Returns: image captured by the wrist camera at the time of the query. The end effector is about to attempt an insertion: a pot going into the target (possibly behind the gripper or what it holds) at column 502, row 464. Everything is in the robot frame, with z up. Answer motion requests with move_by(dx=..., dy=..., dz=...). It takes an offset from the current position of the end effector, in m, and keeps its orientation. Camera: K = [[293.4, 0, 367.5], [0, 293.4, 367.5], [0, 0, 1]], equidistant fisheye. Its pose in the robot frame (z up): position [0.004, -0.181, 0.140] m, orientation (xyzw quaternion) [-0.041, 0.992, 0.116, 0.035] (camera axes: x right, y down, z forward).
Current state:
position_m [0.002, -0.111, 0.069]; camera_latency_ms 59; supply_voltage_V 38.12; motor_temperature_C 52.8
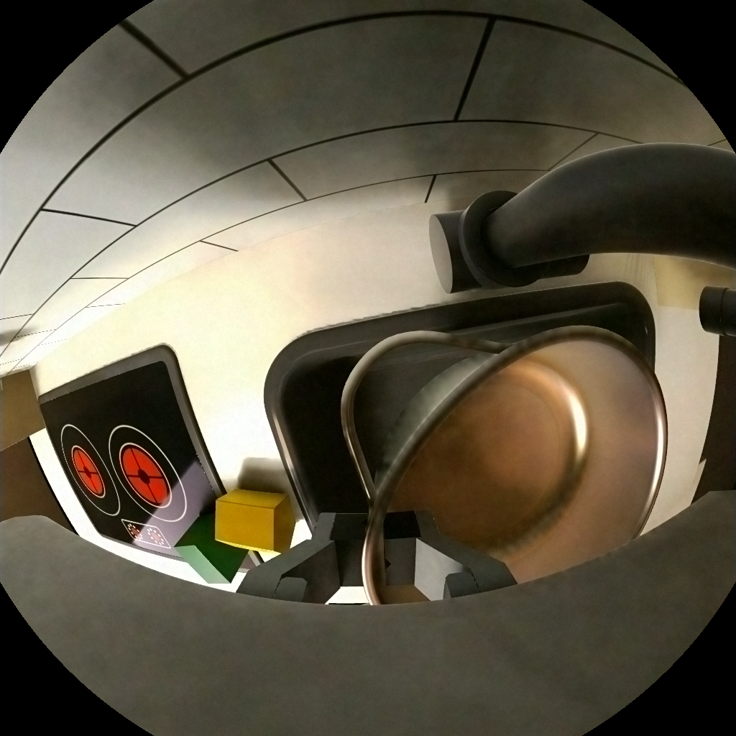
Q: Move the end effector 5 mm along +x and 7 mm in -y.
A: move_by(dx=0.005, dy=-0.007, dz=0.000)
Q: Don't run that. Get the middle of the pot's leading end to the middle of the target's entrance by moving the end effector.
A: move_by(dx=-0.019, dy=0.013, dz=-0.026)
